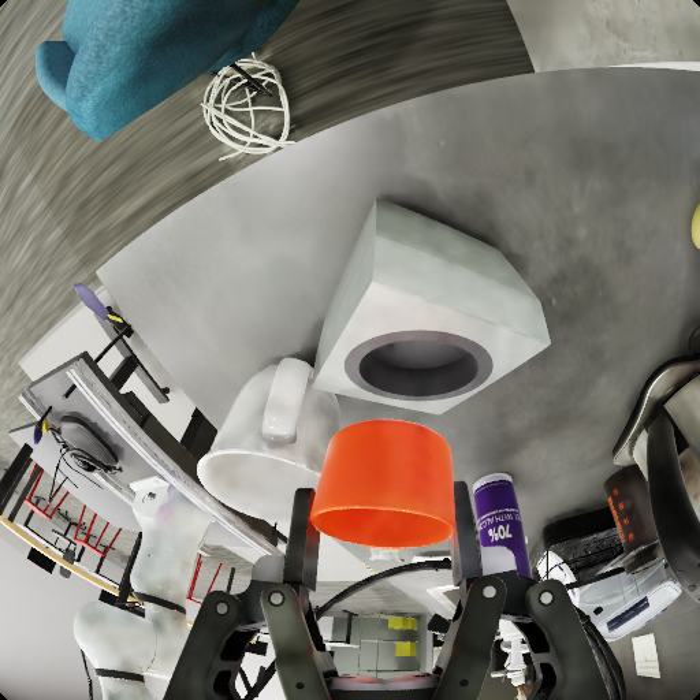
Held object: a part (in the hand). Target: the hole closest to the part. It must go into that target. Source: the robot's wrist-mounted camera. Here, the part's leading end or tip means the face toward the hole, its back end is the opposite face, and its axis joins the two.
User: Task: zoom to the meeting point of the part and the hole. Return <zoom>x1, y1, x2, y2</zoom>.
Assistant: <zoom>260, 300, 600, 640</zoom>
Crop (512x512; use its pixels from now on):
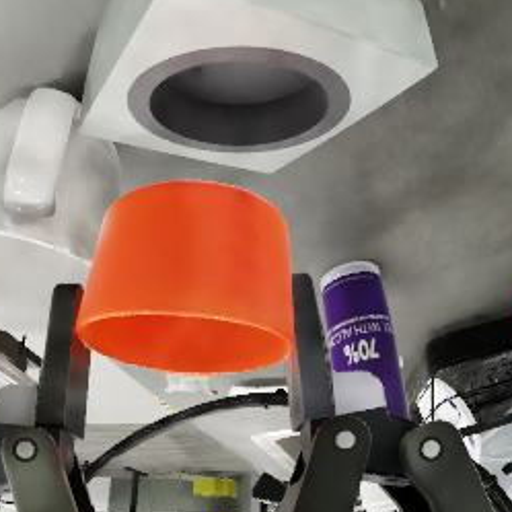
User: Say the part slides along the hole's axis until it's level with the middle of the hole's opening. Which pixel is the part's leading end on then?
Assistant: (202,104)
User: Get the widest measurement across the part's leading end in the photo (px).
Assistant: 179 px
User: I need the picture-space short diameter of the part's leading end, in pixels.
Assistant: 89 px
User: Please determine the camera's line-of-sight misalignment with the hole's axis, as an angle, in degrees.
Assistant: 63°
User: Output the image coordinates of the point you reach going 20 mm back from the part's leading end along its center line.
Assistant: (189,293)
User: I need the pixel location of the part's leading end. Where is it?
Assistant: (195,227)
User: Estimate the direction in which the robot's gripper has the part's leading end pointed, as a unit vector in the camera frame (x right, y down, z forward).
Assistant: [0.14, -0.69, 0.71]
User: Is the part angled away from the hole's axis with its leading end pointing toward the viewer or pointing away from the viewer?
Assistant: Away
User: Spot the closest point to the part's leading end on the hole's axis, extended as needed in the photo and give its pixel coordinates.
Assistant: (236,231)
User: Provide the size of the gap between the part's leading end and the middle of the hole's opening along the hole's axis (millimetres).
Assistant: 38.4 mm
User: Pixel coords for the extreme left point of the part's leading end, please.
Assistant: (107,222)
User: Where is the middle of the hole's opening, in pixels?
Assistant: (238,109)
